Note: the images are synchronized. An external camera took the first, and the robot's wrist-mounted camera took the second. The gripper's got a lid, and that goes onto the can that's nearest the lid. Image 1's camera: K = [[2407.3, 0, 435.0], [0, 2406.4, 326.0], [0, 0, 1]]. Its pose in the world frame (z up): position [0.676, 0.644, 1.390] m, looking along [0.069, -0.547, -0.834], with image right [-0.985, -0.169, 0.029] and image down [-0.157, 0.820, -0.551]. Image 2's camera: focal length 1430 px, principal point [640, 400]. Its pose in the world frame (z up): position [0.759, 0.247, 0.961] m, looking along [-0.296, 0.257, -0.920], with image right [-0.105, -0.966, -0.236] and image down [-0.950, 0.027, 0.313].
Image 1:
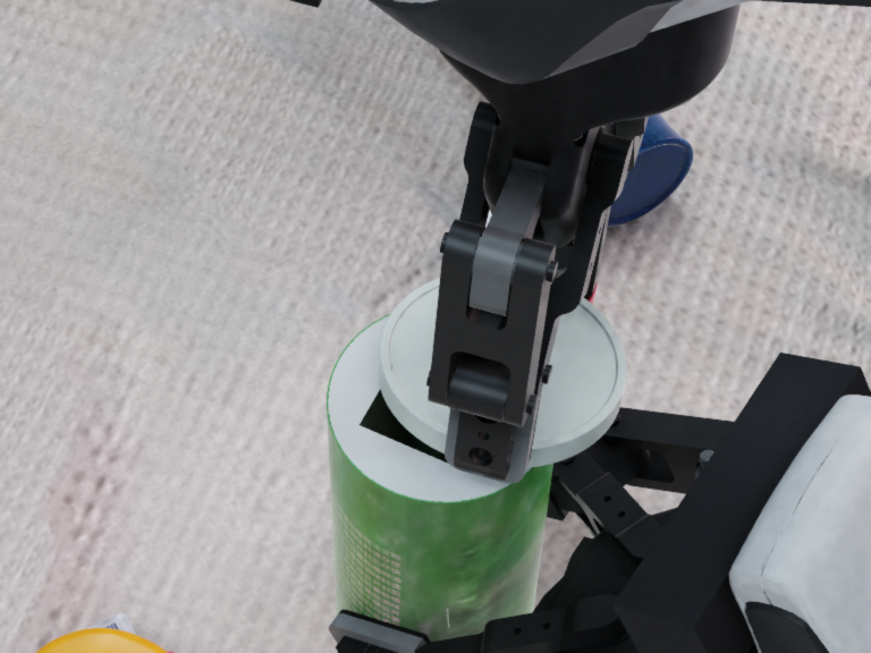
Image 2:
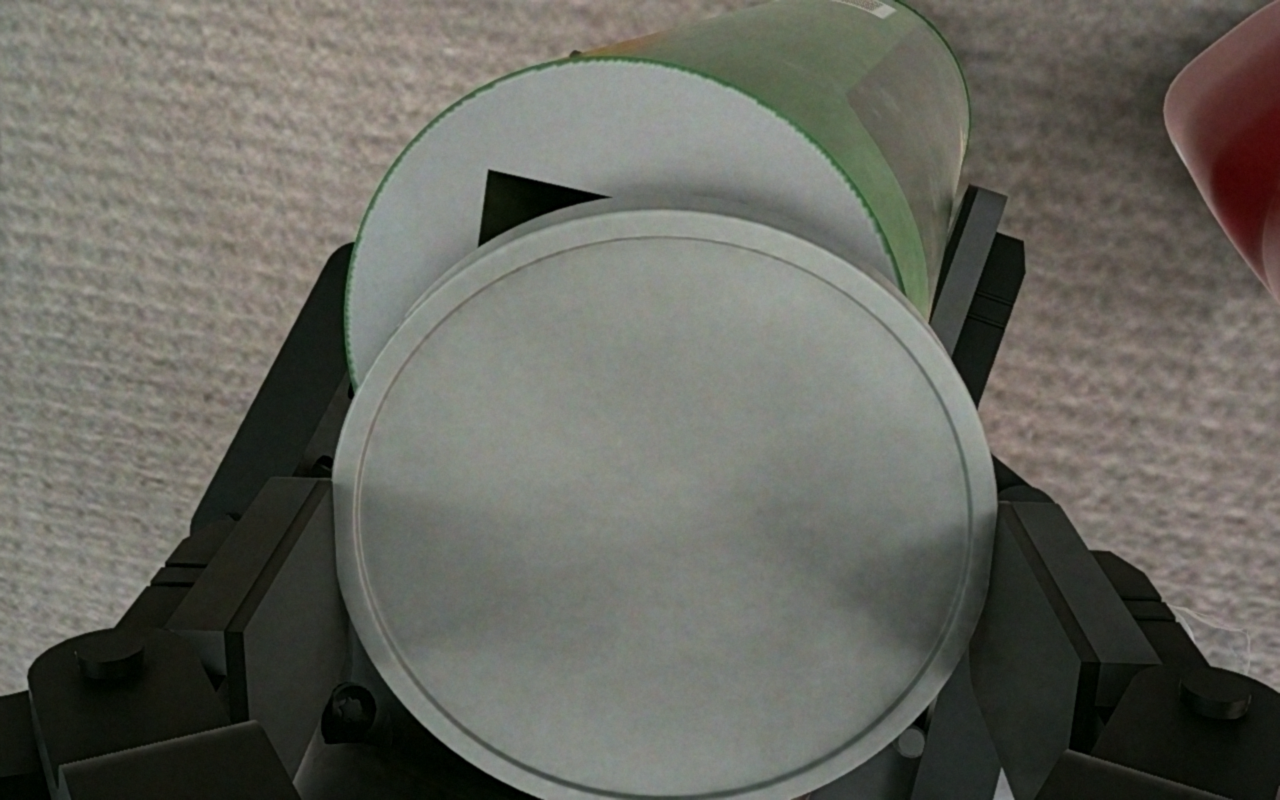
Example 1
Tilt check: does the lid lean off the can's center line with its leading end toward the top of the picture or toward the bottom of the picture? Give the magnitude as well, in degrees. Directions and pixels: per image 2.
0°

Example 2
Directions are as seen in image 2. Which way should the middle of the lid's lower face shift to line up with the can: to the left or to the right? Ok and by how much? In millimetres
7 mm left

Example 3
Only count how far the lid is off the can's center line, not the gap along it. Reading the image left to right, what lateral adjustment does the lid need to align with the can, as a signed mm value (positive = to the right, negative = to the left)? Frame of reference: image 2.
-7 mm

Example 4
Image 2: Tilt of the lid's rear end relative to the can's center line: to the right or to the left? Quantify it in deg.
12° right

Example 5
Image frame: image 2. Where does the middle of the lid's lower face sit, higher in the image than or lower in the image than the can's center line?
lower

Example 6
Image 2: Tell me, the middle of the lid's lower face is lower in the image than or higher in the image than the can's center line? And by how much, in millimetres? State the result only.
14 mm lower
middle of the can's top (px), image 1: [443, 400]
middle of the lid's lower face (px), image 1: [500, 375]
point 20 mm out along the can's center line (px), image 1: [446, 361]
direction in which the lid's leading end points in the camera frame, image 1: [-0.09, 0.70, 0.71]
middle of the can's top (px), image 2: [614, 358]
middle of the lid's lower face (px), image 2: [662, 508]
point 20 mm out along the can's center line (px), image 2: [563, 415]
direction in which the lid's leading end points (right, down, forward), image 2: [0.04, -0.33, 0.94]
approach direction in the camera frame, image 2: [0.24, -0.31, 0.92]
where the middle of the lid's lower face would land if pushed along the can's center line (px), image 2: [678, 481]
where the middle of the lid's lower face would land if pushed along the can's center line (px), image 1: [499, 391]

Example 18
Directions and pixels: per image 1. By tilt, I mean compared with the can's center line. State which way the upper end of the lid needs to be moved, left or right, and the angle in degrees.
Left, 3 degrees

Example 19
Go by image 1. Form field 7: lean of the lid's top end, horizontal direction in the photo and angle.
Right, 3°

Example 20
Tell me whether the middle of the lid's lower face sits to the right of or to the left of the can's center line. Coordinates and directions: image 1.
right

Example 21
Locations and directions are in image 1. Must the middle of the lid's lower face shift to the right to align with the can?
no
